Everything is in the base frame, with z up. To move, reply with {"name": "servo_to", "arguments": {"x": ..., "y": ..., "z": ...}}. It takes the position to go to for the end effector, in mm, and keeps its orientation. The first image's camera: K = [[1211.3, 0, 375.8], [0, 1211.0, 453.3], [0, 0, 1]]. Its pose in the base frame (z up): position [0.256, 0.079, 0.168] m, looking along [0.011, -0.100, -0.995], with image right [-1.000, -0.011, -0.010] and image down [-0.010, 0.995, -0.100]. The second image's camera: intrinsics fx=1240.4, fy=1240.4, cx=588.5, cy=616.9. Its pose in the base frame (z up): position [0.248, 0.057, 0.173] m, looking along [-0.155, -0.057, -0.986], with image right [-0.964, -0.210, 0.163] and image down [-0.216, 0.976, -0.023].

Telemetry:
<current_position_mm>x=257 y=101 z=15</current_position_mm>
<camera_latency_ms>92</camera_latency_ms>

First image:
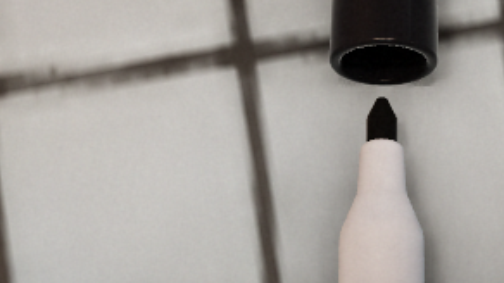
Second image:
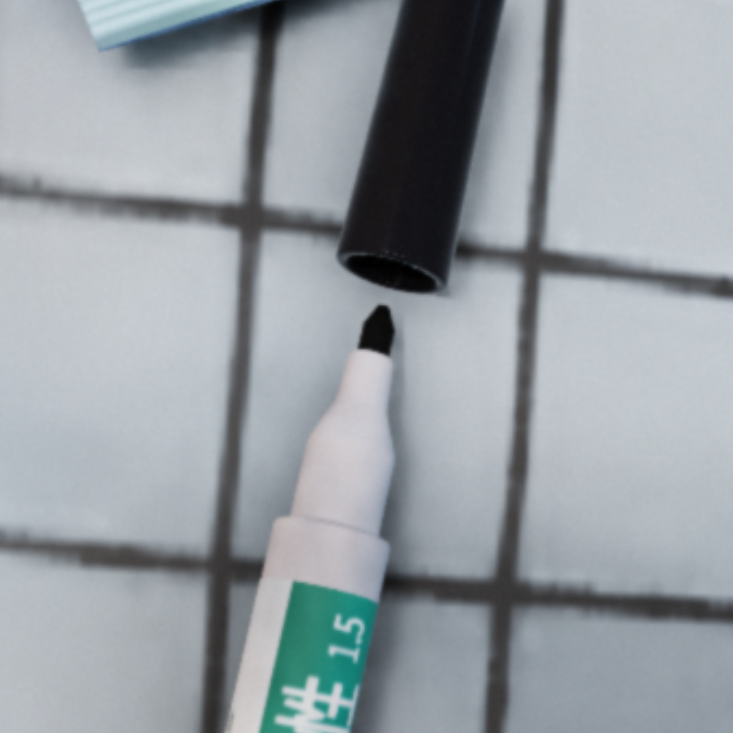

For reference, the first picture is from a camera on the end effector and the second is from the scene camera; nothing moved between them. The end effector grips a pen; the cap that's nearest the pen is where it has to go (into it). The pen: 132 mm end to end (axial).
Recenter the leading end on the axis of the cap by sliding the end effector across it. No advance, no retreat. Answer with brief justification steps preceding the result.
Now at x=257 y=101 z=15
Move by x=0 y=0 z=3
x: 257 + 0 = 257
y: 101 + 0 = 101
z: 15 + 3 = 18
Answer: {"name": "servo_to", "arguments": {"x": 257, "y": 101, "z": 18}}

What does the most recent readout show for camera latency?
92 ms
